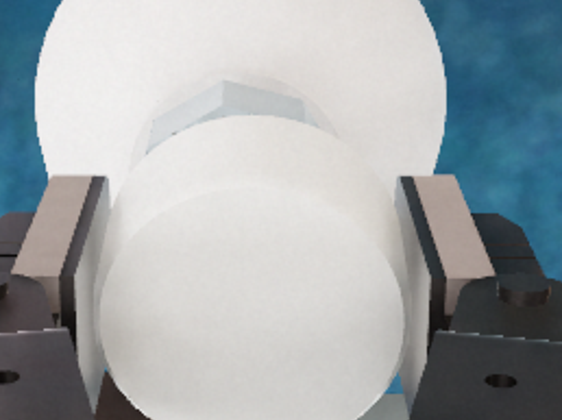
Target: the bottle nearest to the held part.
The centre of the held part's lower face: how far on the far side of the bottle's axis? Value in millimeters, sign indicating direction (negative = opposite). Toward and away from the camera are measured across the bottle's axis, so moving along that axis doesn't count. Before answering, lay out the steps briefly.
Leading end at (253, 252), bottle at (237, 211)
Gap along the axis ≈ 26.5 mm
Pushed straight on, it lands at (252, 184)
Its miss has a component of 27.3 px to the near side
Scale that way ≈ 6.88 px/mm
Offset = 27.3 / 6.88 = 4.0 mm
Answer: -4.0

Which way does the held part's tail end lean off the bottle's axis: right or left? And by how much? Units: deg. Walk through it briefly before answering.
Leading end at (253, 252)
10 mm back along its center line: (251, 292)
If it were straight, that would be at (253, 283)
The difference has a component of 1.5 px left
At about 8.66 px/mm, that's 1.5 / 8.66 = 0.2 mm
Its tail end leans asin(0.2 / 10) = 1° that way, so its leading end points right
Answer: Left, 1 degree

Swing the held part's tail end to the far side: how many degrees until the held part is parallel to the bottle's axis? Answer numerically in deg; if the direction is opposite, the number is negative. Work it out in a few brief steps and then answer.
Leading end at (253, 252)
10 mm back along its center line: (251, 292)
If it were straight, that would be at (253, 283)
The difference has a component of 8.9 px to the far side
At about 8.01 px/mm, that's 8.9 / 8.01 = 1.1 mm
Its tail end leans asin(1.1 / 10) = 6° that way, so its leading end points to the near side
Answer: -6
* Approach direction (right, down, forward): [0.04, -0.36, 0.93]
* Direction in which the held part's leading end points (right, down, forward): [0.06, -0.46, 0.89]
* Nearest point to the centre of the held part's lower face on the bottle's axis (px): (236, 283)
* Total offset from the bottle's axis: 4.5 mm
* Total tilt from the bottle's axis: 6 degrees
